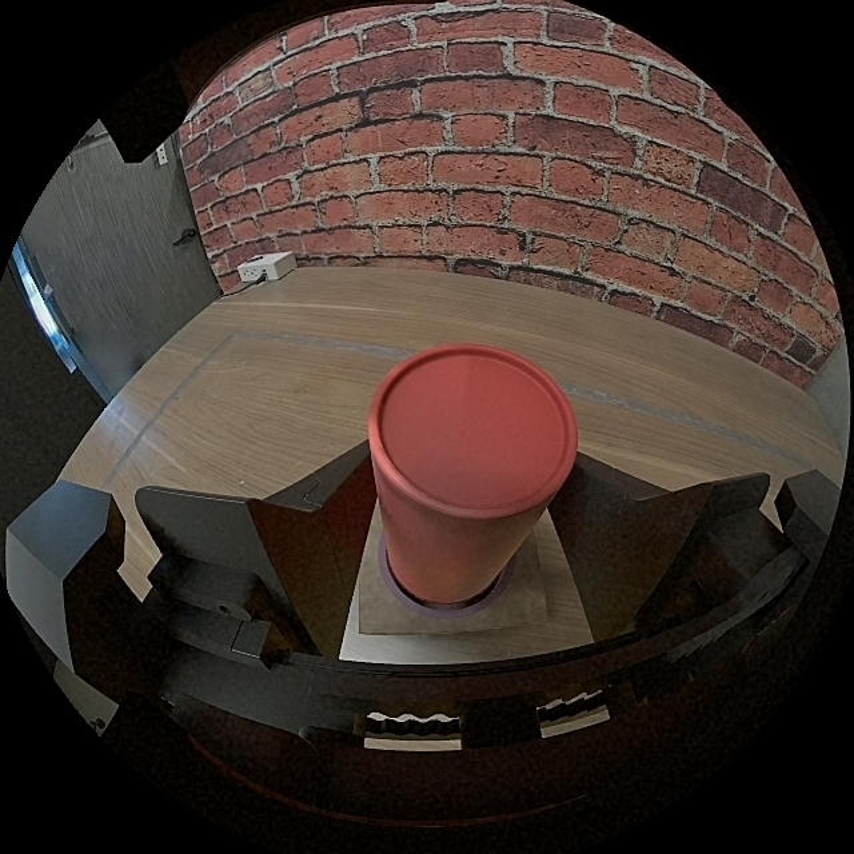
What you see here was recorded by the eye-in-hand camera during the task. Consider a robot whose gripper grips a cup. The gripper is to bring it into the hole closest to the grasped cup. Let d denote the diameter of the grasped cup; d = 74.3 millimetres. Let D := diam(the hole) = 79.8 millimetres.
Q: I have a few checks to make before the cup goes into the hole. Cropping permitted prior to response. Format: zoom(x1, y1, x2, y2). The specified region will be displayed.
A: zoom(280, 240, 660, 620)
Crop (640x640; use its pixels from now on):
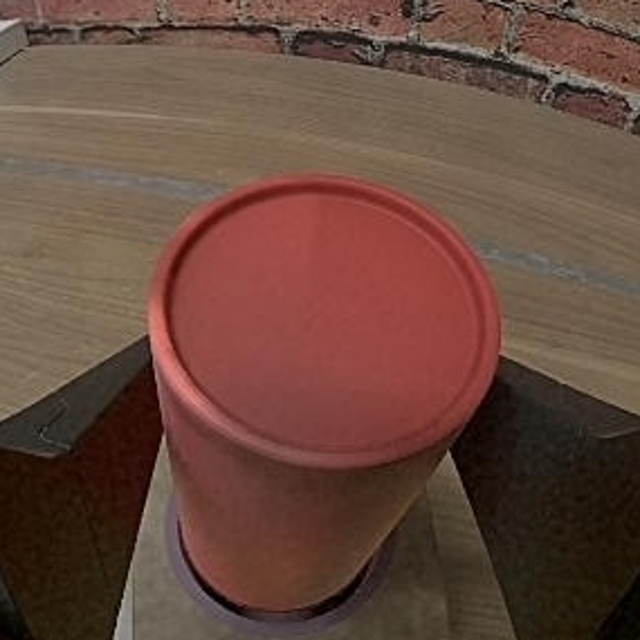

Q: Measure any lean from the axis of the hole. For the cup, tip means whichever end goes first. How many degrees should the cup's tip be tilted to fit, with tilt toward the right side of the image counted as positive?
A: 3°

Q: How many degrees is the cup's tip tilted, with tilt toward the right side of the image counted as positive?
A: -3°

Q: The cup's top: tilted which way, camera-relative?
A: Toward the camera.

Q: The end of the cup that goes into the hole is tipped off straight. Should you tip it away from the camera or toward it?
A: toward
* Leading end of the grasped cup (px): (279, 515)
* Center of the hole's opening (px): (281, 522)
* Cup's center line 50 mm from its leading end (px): (288, 477)
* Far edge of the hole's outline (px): (284, 430)
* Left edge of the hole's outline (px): (178, 516)
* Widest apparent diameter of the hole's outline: 205 px
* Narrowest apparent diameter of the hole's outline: 192 px
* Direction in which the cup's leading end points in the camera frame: [0.00, 0.57, 0.82]
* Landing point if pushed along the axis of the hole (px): (279, 520)
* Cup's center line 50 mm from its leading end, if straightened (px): (281, 465)
